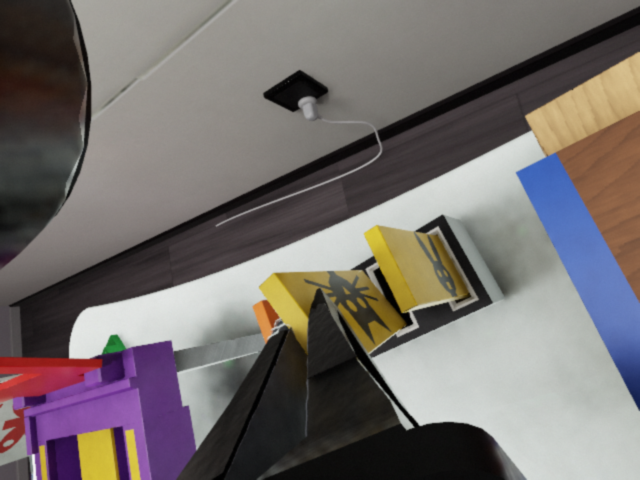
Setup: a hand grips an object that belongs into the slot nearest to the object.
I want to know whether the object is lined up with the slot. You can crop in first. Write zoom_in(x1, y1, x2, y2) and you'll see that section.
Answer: zoom_in(130, 80, 520, 470)
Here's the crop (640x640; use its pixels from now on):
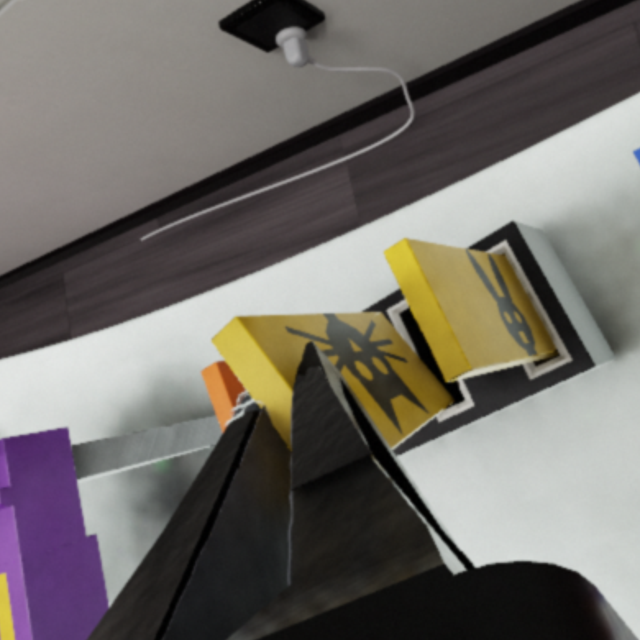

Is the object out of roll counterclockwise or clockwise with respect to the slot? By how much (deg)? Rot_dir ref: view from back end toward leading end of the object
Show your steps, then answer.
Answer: Across its leading end, its midline runs from (371, 318) to (446, 407)
Matched to the slot, that would run from (381, 311) to (435, 414)
So it's rolled about 13° counterclockwise
Answer: counterclockwise, 13 degrees

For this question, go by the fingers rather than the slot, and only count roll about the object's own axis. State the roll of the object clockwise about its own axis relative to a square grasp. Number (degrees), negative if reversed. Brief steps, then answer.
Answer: Across its leading end, its midline runs from (371, 318) to (446, 407)
Square in the fingers, that would run from (381, 311) to (435, 414)
So it's rolled about 13° counterclockwise
Answer: -13

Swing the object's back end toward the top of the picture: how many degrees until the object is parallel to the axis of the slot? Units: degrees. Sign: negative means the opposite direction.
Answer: 2

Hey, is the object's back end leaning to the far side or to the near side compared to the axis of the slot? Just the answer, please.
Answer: near side

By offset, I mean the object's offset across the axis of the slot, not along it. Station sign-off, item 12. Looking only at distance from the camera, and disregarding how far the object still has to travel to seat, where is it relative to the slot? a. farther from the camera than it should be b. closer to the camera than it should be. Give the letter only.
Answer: b

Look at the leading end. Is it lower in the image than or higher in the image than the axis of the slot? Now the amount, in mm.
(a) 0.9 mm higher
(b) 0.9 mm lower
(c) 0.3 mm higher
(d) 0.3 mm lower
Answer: b

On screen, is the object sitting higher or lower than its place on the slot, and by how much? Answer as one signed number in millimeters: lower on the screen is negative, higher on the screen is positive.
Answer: -0.9 mm

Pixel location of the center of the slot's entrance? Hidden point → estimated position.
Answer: (428, 355)

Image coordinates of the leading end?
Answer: (408, 361)

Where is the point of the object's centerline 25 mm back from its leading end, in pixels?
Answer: (385, 369)

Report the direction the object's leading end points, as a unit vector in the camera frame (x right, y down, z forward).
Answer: [0.37, 0.06, 0.93]

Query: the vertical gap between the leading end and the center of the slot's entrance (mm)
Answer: 25.6 mm

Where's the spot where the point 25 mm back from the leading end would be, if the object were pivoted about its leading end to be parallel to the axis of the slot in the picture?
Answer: (366, 368)

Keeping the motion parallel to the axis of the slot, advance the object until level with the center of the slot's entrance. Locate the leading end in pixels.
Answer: (443, 356)
